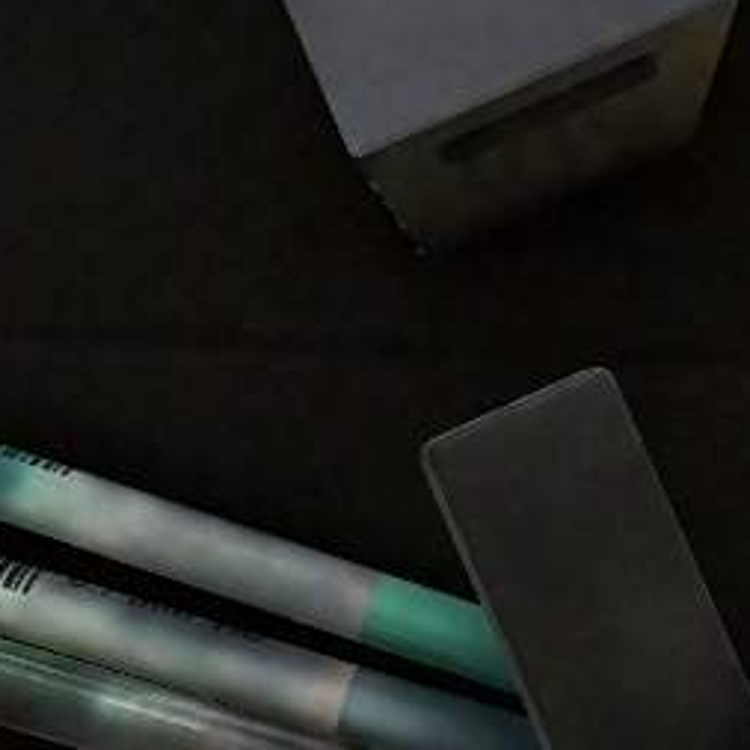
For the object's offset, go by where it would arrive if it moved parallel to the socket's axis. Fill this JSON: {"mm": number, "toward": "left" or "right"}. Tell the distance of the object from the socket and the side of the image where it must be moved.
{"mm": 14.4, "toward": "right"}
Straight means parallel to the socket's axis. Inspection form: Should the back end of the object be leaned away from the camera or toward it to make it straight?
The back end should be leaned 5° toward the camera.
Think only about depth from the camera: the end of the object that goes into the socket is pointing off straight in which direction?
Toward the camera
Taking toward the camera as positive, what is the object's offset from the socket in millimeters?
6.3 mm
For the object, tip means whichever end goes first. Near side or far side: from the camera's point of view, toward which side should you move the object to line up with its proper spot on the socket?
Far side
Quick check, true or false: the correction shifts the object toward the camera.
False
